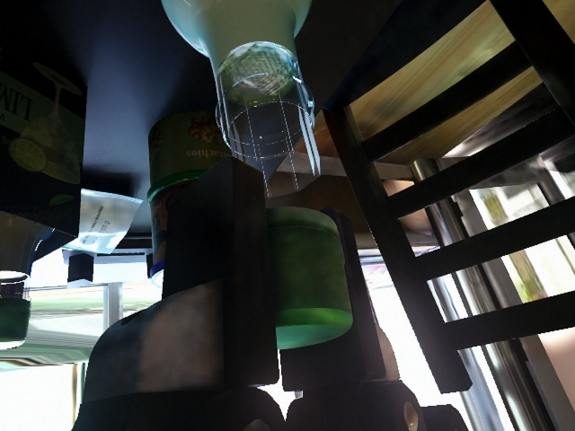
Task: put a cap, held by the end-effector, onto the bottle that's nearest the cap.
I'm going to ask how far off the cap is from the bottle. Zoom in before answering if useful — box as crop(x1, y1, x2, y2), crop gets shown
crop(90, 90, 390, 390)
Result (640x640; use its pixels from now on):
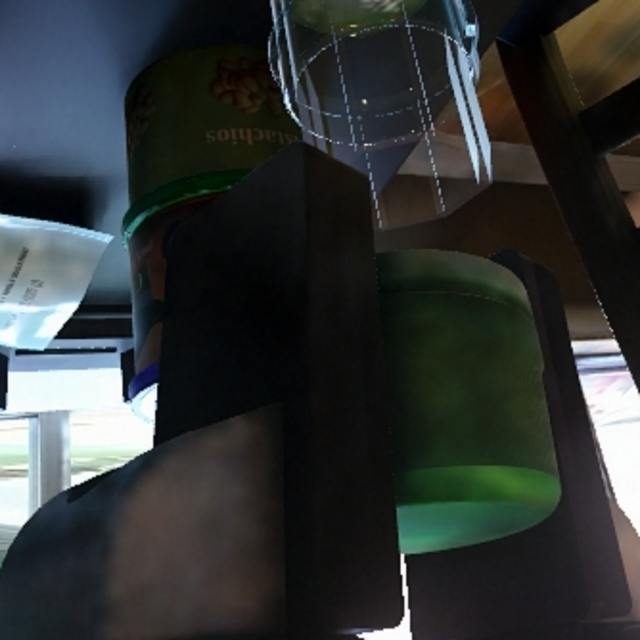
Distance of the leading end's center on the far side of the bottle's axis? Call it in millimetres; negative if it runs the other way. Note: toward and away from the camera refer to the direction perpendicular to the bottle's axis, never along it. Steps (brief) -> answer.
Leading end at (398, 315), bottle at (404, 185)
Gap along the axis ≈ 15.5 mm
Pushed straight on, it lands at (372, 181)
Its miss has a component of 10.6 px to the near side
Scale that way ≈ 4.64 px/mm
Offset = 10.6 / 4.64 = 2.3 mm
So: -2.3
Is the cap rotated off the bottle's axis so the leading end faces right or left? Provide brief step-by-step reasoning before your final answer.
Leading end at (398, 315)
20 mm back along its center line: (421, 524)
If it were straight, that would be at (440, 524)
The difference has a component of 17.2 px left
At about 11.49 px/mm, that's 17.2 / 11.49 = 1.5 mm
Its tail end leans asin(1.5 / 20) = 4° that way, so its leading end points right
So: Right
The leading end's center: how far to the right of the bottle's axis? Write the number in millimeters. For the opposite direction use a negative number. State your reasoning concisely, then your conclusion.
Leading end at (398, 315), bottle at (404, 185)
Gap along the axis ≈ 15.5 mm
Pushed straight on, it lands at (372, 181)
Its miss has a component of 31.2 px left
Scale that way ≈ 9.21 px/mm
Offset = 31.2 / 9.21 = 3.4 mm
So: -3.4
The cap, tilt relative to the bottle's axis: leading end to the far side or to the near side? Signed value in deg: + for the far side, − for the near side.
6
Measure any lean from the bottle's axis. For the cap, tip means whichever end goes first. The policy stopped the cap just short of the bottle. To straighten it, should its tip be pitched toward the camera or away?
Its tip should be pitched toward the camera.
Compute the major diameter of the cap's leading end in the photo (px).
261
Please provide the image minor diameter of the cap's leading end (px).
117
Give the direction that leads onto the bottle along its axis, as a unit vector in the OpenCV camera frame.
[-0.19, -0.90, 0.39]
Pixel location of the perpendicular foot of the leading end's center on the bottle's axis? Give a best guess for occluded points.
(433, 316)
